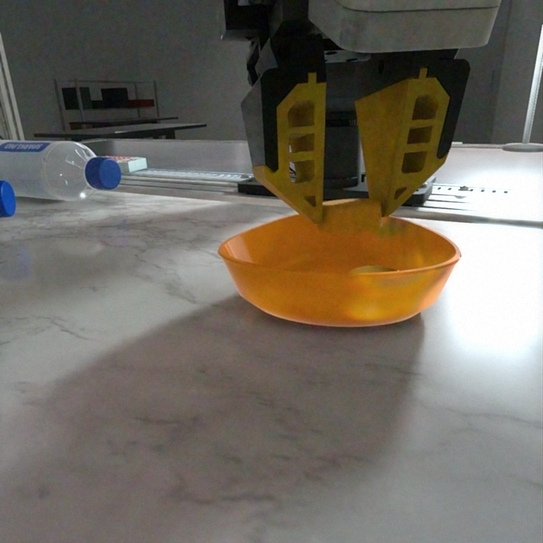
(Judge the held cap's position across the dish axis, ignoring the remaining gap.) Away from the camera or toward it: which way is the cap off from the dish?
toward
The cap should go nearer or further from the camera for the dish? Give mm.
Further, 4 mm.
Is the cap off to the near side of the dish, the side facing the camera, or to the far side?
near
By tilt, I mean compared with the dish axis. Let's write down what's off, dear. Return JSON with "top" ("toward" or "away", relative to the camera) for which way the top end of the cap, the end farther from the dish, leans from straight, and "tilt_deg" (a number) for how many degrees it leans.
{"top": "away", "tilt_deg": 7}
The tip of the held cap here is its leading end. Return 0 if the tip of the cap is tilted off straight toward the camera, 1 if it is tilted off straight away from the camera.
0
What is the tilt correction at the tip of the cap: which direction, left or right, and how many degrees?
Left, 4°
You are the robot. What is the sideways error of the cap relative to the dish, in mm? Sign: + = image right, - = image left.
+6 mm
